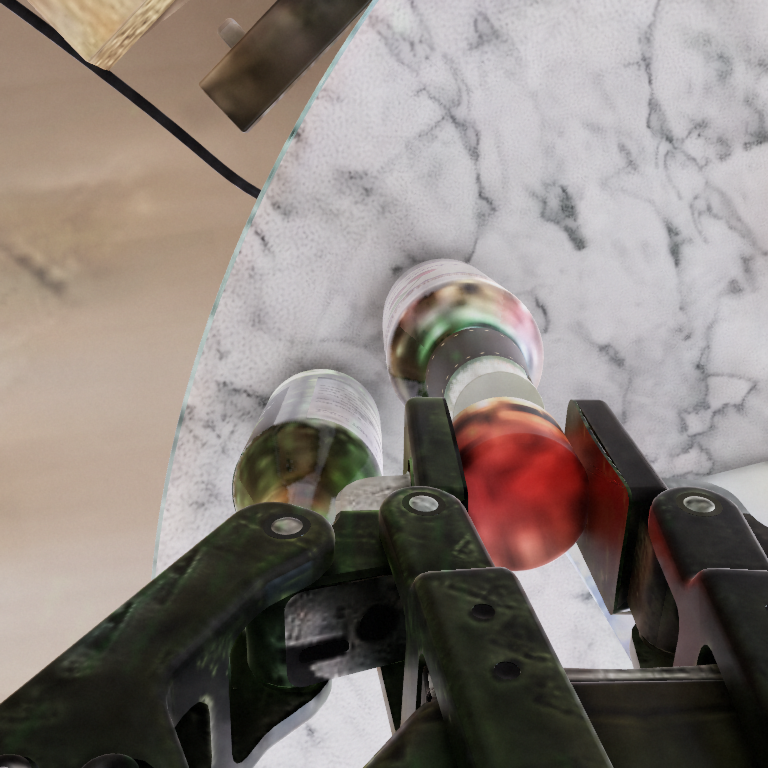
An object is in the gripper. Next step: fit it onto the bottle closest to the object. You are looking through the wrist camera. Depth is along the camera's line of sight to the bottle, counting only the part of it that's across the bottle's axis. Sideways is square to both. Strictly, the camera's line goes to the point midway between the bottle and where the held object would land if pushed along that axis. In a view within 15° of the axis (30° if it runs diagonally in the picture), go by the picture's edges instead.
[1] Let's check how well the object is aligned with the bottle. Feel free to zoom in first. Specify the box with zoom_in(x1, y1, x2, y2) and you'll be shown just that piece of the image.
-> zoom_in(330, 310, 600, 580)
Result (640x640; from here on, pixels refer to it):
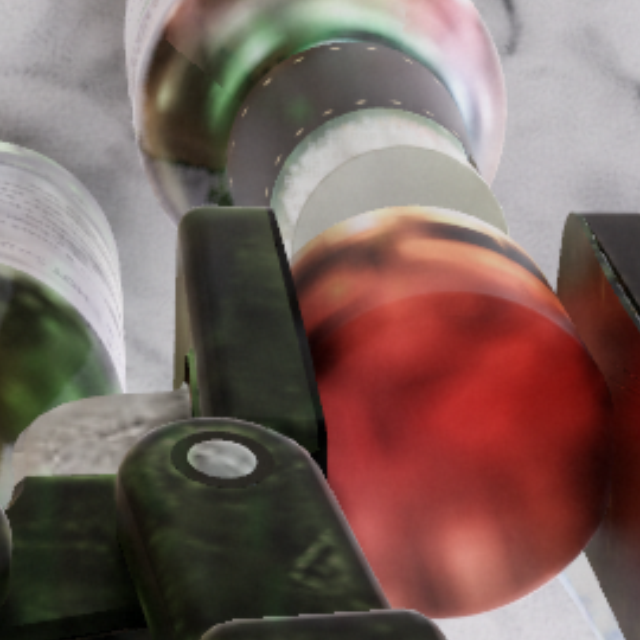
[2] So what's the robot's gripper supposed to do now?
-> Tilt the object's tail end 4.2° toward the viewer, pivoting on its leading end. Shift the object 3.8 mm to the right and 3.6 mm away from the viewer. Then push it straight on.
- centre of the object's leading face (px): [405, 357]
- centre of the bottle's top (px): [400, 253]
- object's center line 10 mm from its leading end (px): [427, 404]
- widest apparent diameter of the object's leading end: 320 px
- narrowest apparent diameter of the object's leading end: 294 px
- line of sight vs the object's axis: 22.4°
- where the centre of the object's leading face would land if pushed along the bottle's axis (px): [348, 240]
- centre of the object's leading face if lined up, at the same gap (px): [469, 373]
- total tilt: 4.3°
